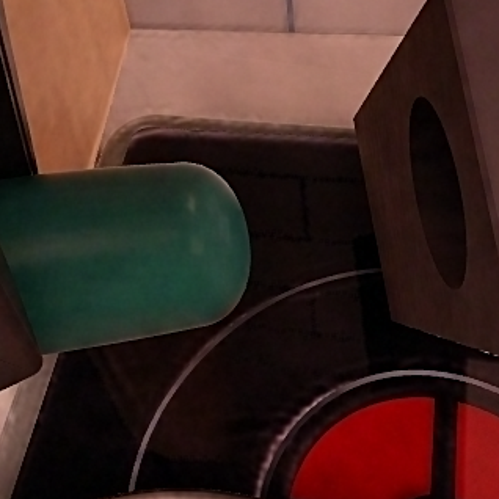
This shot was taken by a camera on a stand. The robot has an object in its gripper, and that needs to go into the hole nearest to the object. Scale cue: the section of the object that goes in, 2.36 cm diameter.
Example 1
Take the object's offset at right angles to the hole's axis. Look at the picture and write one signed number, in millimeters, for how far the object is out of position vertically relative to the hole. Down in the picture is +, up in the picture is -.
+1.9 mm
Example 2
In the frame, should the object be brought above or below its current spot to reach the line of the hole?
Above
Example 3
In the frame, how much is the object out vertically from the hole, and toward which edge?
1.9 mm, toward the bottom edge
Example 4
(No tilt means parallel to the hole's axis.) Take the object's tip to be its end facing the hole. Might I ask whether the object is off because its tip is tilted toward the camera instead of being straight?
Yes
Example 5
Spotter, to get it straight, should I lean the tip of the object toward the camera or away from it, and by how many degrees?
Away from the camera, 3°
